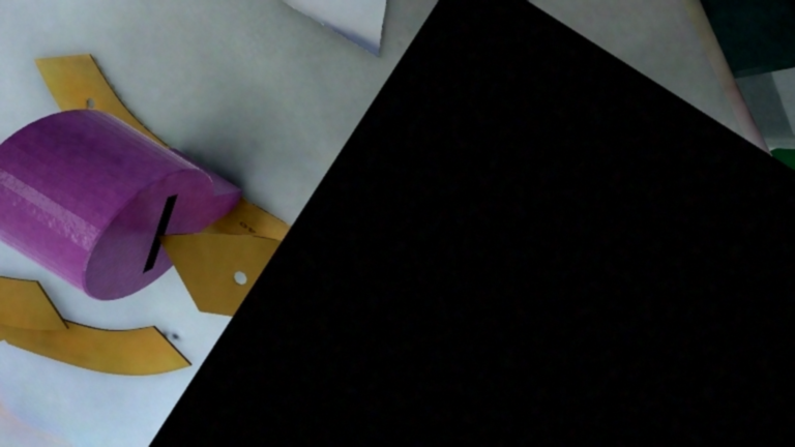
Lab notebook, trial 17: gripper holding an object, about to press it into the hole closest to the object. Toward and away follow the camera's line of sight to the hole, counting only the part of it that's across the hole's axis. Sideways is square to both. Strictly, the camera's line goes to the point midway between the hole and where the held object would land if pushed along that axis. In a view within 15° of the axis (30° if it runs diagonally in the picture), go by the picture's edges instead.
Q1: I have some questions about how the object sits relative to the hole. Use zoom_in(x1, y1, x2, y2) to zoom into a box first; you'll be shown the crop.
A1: zoom_in(90, 160, 240, 310)
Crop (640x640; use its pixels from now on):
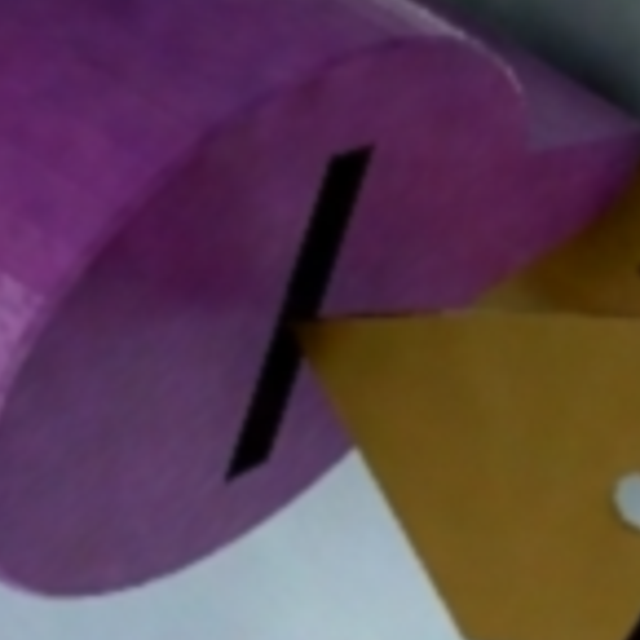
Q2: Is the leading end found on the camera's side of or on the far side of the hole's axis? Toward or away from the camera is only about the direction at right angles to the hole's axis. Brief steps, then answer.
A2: Leading end at (292, 319), hole at (297, 318)
Gap along the axis ≈ 1.7 mm
Pushed straight in, it lands at (274, 308)
Its miss has a component of 24.7 px towards the camera
Scale that way ≈ 6.38 px/mm
Offset = 24.7 / 6.38 = 3.9 mm
Answer: camera's side
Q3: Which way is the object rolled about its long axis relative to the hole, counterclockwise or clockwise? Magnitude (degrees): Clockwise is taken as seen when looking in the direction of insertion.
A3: clockwise, 8 deg
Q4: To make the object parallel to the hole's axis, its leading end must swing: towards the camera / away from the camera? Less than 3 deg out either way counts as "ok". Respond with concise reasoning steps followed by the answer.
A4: If it were straight, the object would be seen about 64° from end-on
It's seen about 64° from end-on
Its rear end leans 64 - 64 = 0°
Answer: ok
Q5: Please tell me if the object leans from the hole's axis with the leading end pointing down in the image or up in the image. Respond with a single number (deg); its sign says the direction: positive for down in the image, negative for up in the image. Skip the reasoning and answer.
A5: -1
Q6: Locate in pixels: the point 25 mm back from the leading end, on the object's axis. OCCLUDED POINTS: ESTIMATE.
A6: (565, 494)
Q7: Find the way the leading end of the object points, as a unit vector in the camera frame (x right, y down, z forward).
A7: [-0.84, -0.54, -0.01]
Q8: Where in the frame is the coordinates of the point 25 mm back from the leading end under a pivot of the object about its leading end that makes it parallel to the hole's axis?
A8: (566, 490)
